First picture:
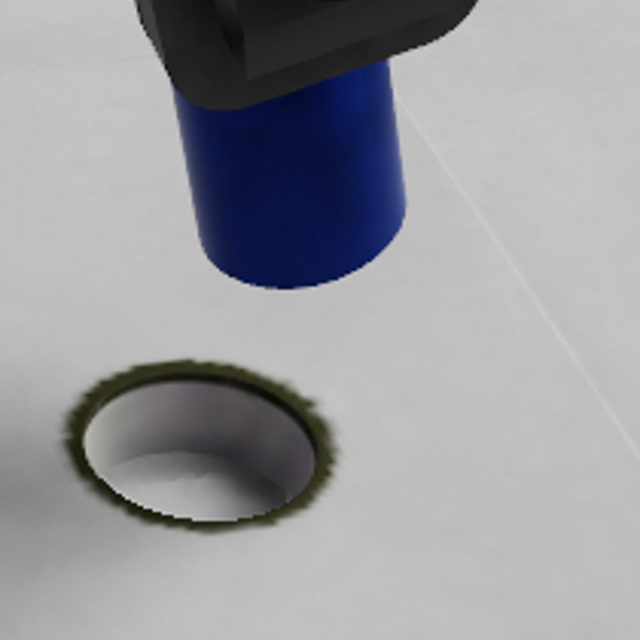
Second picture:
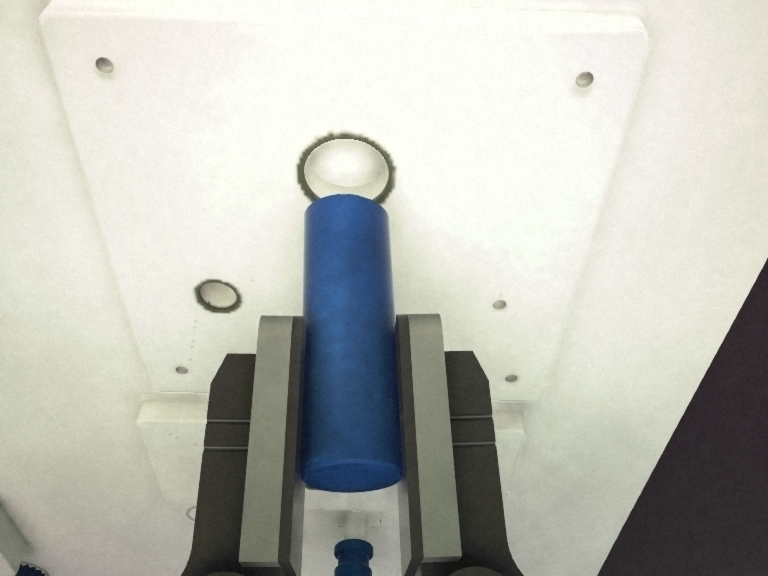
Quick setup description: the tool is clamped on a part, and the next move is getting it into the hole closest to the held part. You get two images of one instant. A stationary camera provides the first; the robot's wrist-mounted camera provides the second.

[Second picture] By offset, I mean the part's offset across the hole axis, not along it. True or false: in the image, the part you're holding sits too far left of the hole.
False
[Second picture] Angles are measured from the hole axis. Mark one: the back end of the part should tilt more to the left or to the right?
left
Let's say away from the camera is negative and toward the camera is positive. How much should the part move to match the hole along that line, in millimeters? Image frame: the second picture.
-6.0 mm
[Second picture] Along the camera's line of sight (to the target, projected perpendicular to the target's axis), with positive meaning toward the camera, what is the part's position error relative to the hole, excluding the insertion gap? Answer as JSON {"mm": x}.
{"mm": 6.0}
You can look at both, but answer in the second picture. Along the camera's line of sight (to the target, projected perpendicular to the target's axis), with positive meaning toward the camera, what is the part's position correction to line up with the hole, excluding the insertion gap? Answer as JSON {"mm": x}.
{"mm": -6.0}
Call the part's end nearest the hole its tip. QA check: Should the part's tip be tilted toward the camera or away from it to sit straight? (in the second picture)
The tip should be tilted 14° away from the camera.
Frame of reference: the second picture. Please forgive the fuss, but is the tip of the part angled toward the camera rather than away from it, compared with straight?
Yes
